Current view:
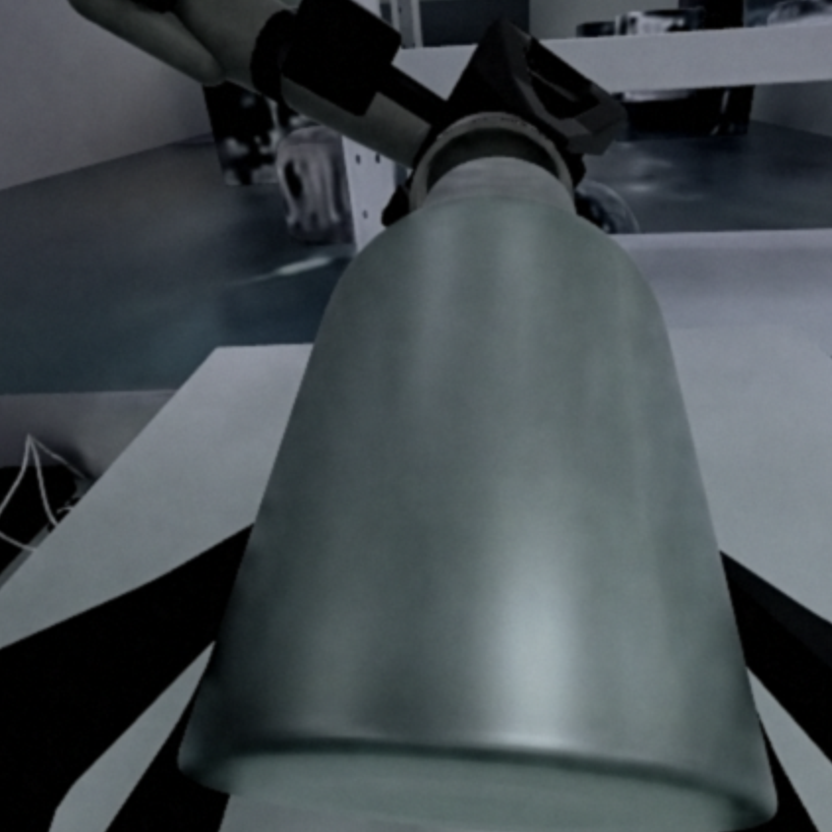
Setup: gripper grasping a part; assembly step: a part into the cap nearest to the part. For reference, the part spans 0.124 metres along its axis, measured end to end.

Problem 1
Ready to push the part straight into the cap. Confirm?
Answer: Not yet. Swing the part's tail end 20 deg up in the image, pivoting on its leading end. Shift the part 2.1 mm left. Then guide it straight in.

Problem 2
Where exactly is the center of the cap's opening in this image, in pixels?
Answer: (491, 207)

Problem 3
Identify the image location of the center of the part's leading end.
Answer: (497, 229)

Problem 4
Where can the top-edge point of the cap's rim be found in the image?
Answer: (492, 126)

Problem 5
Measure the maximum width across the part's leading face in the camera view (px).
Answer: 157 px

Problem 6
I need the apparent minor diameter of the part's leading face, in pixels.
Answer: 131 px

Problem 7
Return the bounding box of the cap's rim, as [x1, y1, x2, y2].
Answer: [416, 127, 567, 279]

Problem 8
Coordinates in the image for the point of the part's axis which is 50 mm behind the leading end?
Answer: (491, 367)

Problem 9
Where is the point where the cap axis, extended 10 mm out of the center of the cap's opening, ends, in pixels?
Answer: (490, 215)

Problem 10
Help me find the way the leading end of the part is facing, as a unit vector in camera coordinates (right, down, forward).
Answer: [0.06, -0.73, 0.68]

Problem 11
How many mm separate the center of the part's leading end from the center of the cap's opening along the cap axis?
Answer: Hard to tell when looking along the axis: about 15 to 35 mm. A look from the side would settle it.

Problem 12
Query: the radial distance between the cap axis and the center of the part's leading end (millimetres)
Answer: 2.2 mm
